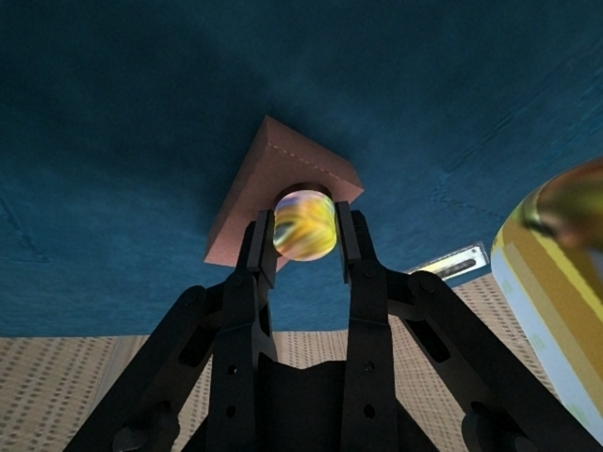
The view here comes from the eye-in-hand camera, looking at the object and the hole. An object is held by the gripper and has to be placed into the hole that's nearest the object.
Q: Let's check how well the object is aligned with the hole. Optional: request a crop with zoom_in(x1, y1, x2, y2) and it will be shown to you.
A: zoom_in(240, 160, 350, 270)
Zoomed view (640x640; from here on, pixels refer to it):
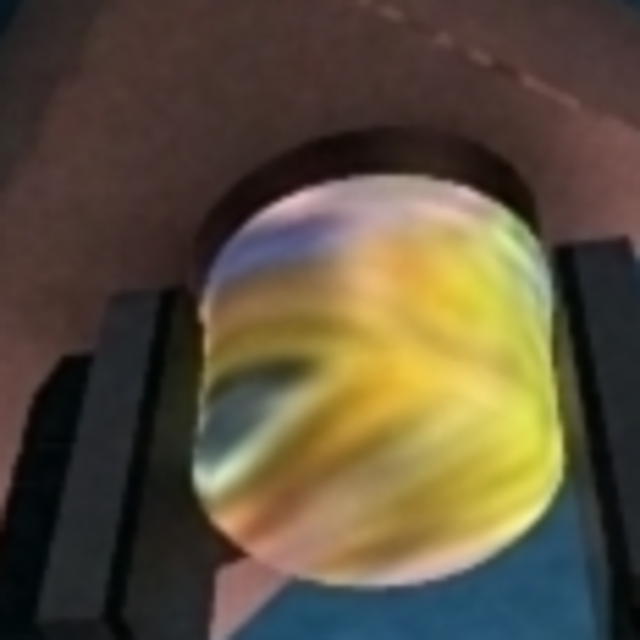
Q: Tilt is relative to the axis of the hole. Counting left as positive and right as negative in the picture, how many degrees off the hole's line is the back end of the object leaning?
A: 7°
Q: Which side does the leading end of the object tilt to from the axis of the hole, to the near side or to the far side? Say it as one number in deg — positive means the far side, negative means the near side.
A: 5
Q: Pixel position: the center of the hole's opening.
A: (365,264)
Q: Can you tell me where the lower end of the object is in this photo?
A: (376,307)
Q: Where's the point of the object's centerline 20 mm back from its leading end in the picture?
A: (380,463)
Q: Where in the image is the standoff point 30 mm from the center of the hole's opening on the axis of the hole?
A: (412,506)
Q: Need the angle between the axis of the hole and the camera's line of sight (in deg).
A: 47°
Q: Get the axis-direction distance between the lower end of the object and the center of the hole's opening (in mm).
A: 6 mm
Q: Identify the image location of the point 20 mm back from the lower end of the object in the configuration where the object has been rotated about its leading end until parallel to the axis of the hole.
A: (408,470)
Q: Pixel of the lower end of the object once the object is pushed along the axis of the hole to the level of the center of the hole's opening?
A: (368,264)
